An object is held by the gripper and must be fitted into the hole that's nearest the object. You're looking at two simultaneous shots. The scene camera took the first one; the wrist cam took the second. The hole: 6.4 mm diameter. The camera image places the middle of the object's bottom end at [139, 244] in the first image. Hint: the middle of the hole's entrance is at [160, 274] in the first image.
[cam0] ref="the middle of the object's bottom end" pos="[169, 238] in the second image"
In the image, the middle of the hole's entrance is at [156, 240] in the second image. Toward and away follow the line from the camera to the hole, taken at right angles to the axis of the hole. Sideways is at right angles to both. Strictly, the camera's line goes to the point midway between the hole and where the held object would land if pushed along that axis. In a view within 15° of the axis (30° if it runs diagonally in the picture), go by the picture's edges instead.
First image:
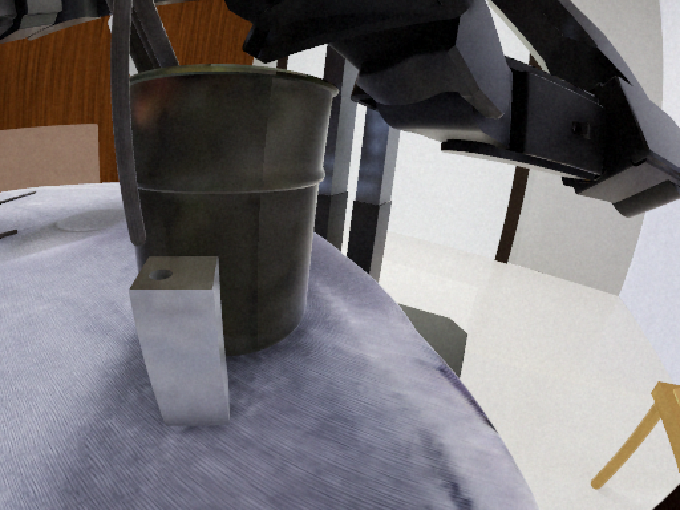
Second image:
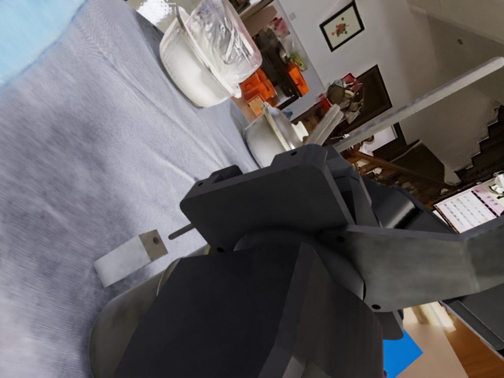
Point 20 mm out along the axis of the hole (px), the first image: [154, 197]
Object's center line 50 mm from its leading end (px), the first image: [120, 49]
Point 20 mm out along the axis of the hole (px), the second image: [175, 229]
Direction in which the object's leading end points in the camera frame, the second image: [-0.87, 0.47, 0.18]
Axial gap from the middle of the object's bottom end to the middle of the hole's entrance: 7.3 mm
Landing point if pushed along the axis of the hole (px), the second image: [162, 242]
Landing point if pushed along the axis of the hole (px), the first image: [142, 270]

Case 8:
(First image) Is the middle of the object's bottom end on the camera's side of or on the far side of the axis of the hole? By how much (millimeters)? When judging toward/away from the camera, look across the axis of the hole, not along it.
Far side, 4.4 mm

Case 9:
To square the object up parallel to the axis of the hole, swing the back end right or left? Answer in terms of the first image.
Right

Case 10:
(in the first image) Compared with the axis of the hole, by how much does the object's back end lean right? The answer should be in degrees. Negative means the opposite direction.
-7

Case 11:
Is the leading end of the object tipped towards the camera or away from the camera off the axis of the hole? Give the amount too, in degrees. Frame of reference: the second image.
Towards, 7 degrees

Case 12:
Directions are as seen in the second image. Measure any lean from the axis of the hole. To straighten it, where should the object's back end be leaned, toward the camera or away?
It should be leaned toward the camera.
